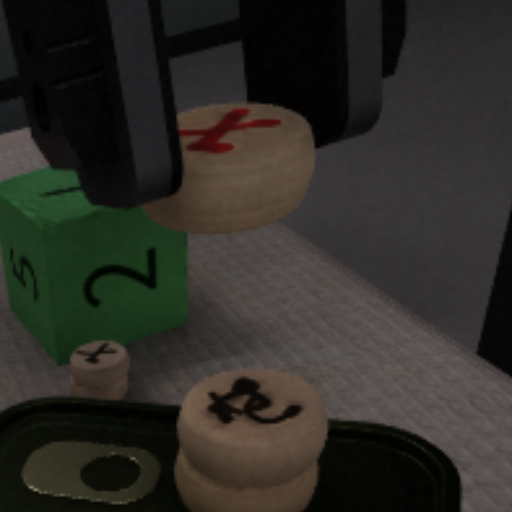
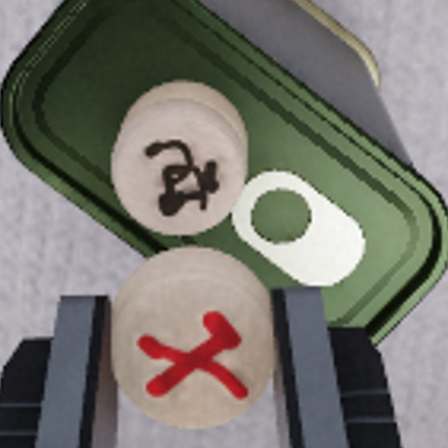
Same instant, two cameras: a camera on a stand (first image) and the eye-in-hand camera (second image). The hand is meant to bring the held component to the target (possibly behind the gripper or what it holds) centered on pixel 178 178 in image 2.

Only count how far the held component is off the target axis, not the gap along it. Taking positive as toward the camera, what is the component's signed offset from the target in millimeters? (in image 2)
-5.8 mm
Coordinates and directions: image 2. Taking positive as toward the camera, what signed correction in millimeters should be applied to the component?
+5.8 mm
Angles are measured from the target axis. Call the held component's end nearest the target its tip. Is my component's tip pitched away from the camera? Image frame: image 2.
Yes.
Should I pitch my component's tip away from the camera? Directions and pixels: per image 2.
No.
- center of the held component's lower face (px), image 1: [221, 200]
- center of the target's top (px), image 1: [251, 401]
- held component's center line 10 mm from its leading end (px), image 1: [223, 132]
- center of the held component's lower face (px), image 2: [193, 317]
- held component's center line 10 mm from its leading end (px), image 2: [192, 354]
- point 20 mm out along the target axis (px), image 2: [175, 234]
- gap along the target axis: 33.9 mm
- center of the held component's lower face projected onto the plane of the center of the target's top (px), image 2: [194, 209]
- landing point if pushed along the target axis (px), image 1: [219, 390]
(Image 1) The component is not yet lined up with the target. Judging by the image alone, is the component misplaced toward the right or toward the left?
Toward the left
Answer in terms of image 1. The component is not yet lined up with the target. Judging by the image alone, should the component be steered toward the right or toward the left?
Toward the right
